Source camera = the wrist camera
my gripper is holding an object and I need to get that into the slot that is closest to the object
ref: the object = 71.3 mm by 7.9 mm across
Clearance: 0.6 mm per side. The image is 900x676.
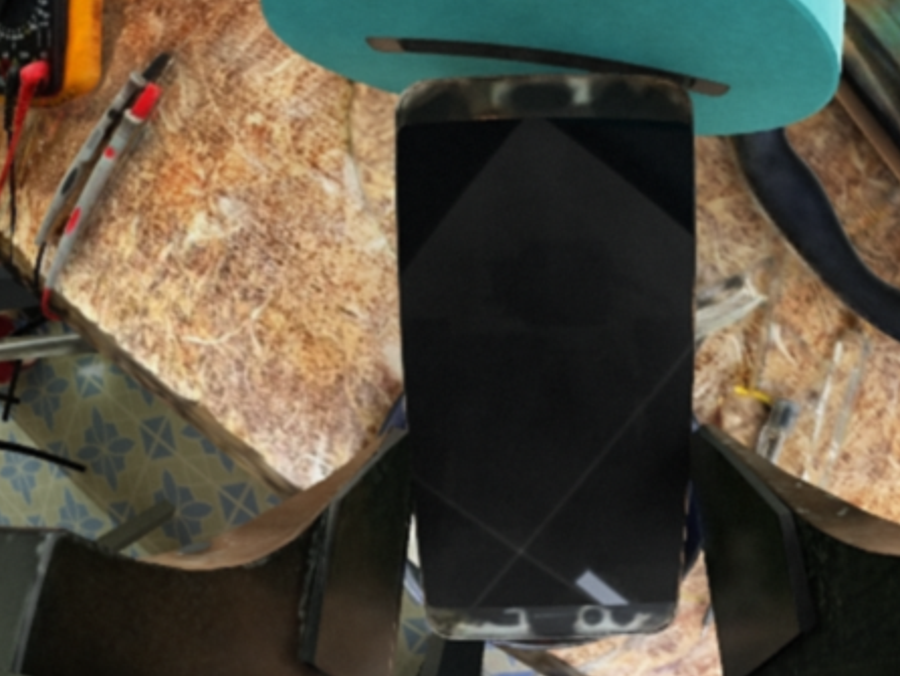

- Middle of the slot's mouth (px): [546, 57]
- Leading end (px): [544, 76]
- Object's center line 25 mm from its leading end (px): [545, 173]
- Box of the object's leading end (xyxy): [409, 71, 676, 87]
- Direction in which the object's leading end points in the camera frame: [-0.02, -0.96, -0.28]
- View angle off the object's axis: 70.7 deg
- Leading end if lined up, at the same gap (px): [543, 75]
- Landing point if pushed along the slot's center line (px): [547, 59]
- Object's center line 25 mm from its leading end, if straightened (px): [528, 172]
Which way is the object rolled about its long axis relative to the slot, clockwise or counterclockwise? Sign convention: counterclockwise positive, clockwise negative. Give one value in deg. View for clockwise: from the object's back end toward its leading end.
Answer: -0.7
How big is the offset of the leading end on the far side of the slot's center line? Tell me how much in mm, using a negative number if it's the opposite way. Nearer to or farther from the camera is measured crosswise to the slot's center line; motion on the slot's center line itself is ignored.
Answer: 1.2
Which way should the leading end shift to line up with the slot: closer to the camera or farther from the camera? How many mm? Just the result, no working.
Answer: 1.2 mm closer
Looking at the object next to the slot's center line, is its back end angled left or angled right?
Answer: Right
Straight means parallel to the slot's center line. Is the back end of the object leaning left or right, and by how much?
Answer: Right, 9.5°
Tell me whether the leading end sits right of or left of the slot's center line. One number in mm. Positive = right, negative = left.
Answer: 0.2
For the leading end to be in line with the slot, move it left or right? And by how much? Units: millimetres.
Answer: 0.2 mm left
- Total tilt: 9.5 deg
